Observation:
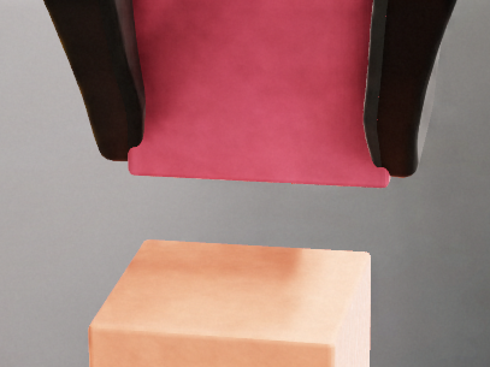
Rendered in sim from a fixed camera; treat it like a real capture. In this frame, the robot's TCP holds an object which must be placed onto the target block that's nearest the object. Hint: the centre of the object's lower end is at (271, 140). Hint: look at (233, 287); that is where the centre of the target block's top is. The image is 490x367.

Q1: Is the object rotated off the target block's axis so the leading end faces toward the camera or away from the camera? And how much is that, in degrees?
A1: Away, 1°
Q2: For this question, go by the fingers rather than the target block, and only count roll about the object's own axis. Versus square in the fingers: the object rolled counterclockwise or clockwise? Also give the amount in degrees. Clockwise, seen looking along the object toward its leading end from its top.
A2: Counterclockwise, 2°
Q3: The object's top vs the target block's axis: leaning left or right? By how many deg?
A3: Right, 1°
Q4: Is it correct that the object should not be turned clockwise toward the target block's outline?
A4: No
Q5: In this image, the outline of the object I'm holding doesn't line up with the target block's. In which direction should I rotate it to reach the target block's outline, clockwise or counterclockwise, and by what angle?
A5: Clockwise, 3°.
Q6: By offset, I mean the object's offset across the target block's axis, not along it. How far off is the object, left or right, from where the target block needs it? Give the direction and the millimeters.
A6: 5.4 mm right
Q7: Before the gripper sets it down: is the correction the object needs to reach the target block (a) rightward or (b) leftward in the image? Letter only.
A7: b
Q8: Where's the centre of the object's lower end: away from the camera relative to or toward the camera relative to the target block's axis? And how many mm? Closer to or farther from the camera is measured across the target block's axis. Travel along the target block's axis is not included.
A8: Away, 11.0 mm
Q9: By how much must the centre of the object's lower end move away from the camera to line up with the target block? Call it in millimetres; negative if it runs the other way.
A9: -11.0
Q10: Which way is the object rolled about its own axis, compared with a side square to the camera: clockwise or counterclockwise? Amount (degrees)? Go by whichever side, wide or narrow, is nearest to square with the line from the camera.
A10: Clockwise, 7°
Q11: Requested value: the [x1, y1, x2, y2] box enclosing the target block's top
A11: [84, 236, 373, 344]
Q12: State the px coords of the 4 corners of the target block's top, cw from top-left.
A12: (142, 236), (373, 249), (335, 344), (84, 326)
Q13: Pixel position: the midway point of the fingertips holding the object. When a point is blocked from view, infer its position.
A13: (267, 128)
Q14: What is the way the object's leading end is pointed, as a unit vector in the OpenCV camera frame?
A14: [0.04, 0.88, 0.46]
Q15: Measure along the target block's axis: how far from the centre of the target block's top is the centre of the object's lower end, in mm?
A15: 18.1 mm
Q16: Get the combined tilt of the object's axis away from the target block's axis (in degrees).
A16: 2°
